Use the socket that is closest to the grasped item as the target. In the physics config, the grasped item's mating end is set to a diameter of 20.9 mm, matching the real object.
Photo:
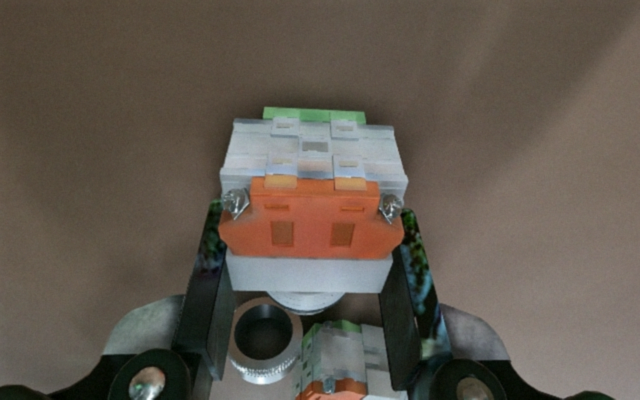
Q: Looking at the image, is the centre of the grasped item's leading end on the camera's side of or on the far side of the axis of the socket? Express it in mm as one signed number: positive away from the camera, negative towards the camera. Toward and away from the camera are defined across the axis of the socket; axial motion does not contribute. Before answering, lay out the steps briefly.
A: Leading end at (305, 284), socket at (263, 330)
Gap along the axis ≈ 27.9 mm
Pushed straight in, it lands at (302, 326)
Its miss has a component of 1.6 px away from the camera
Scale that way ≈ 2.58 px/mm
Offset = 1.6 / 2.58 = 0.6 mm
Final answer: 0.6
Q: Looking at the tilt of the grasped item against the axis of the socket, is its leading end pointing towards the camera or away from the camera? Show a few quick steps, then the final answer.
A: If it were straight, the grasped item would be seen about 33° from end-on
It's seen about 30° from end-on
Its back end leans 33 - 30 = 3° towards the camera, so its leading end points away from the camera
Final answer: away
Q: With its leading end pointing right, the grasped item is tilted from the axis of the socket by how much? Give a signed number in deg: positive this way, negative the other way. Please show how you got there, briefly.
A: Leading end at (305, 284)
50 mm back along its center line: (313, 164)
If it were straight, that would be at (313, 155)
The difference has a component of 0.8 px left
At about 4.6 px/mm, that's 0.8 / 4.6 = 0.2 mm
Its back end leans asin(0.2 / 50) = 0° that way
Final answer: 0
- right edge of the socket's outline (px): (293, 328)
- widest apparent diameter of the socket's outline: 60 px
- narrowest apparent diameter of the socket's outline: 54 px
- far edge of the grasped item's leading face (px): (303, 256)
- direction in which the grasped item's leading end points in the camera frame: [-0.07, 0.69, 0.72]
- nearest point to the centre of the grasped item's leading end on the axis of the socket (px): (259, 288)
